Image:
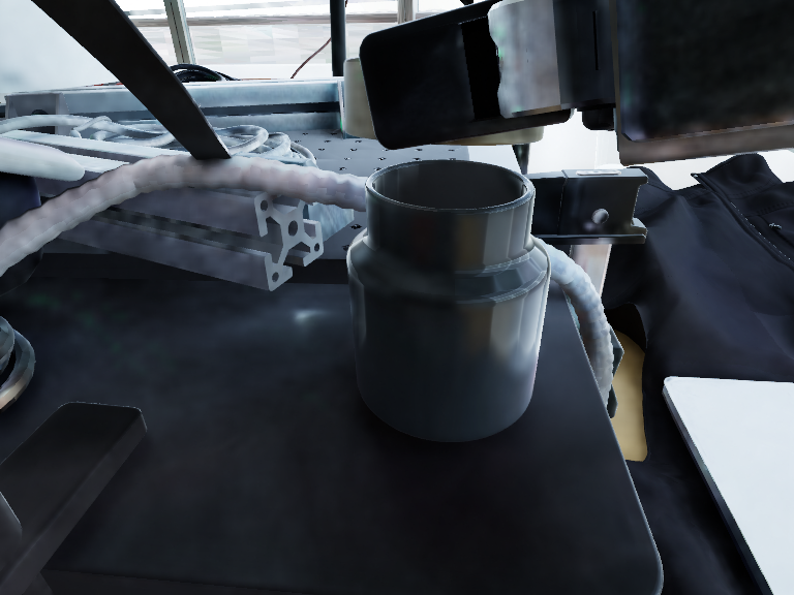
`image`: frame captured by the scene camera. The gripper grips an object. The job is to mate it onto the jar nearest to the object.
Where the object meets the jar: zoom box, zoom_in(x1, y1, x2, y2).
zoom_in(230, 10, 550, 330)
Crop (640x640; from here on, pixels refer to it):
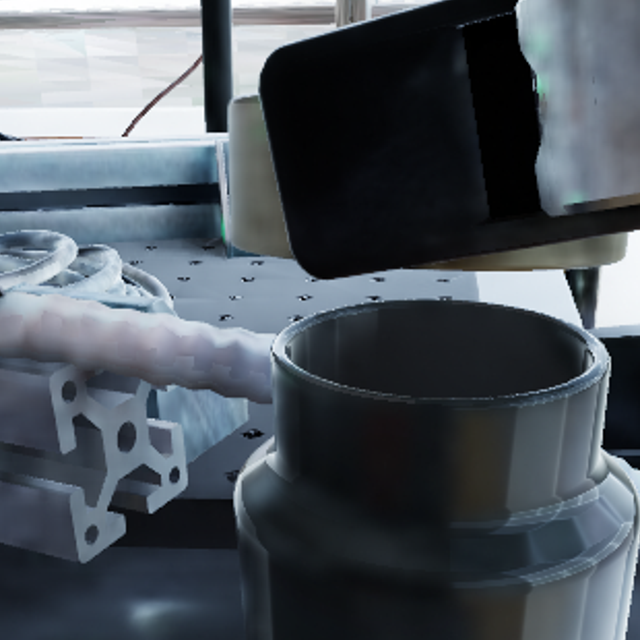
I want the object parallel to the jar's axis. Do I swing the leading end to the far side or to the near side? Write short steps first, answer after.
If it were straight, the object would be seen about 77° from end-on
It's seen about 85° from end-on
Its upper end leans 85 - 77 = 8° to the far side, so its leading end points to the near side
=> far side
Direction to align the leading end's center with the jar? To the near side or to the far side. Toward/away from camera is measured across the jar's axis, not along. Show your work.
Leading end at x=423, y=249, jar at x=436, y=341
Gap along the axis ≈ 13.3 mm
Pushed straight on, it lands at x=421, y=353
Its miss has a component of 12.6 px to the near side
Scale that way ≈ 2.38 px/mm
Offset = 12.6 / 2.38 = 5.3 mm
=> far side
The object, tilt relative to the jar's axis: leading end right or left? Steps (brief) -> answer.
Leading end at x=423, y=249
10 mm back along its center line: x=428, y=162
If it were straight, that would be at x=425, y=163
The difference has a component of 2.7 px right
At about 8.35 px/mm, that's 2.7 / 8.35 = 0.3 mm
Its upper end leans asin(0.3 / 10) = 2° that way, so its leading end points left
=> left
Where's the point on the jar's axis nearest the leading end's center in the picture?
x=439, y=240
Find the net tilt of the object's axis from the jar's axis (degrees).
8
